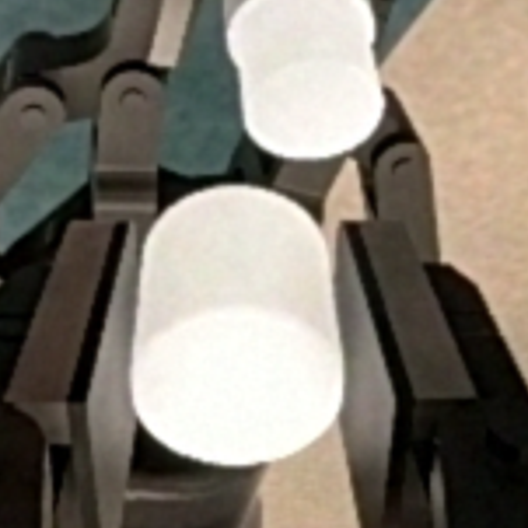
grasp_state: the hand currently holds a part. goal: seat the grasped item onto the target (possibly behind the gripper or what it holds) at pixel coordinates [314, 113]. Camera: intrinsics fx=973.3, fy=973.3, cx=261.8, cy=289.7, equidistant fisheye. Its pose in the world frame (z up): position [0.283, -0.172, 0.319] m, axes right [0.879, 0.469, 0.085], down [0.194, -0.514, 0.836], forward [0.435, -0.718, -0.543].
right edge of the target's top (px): (384, 106)
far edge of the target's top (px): (317, 159)
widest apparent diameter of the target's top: 140 px
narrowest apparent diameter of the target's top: 94 px
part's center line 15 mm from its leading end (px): (236, 340)
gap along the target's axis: 25.7 mm
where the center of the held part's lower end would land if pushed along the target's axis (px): (223, 117)

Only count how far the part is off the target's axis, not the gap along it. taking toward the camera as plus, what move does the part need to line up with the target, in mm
-1.6 mm

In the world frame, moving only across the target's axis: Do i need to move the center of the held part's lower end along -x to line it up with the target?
no

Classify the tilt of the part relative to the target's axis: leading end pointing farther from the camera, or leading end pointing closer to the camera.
farther

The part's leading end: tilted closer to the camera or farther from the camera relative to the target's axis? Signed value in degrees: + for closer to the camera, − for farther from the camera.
-20

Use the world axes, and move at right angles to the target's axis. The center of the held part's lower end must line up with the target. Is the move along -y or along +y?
+y

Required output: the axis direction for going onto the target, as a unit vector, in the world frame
[0.00, 0.00, -1.00]

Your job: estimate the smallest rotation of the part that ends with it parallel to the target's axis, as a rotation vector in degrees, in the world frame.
[16, 12, 0]

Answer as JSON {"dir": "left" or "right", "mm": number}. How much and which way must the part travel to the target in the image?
{"dir": "right", "mm": 13.1}

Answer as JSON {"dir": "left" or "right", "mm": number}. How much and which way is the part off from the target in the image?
{"dir": "left", "mm": 13.1}
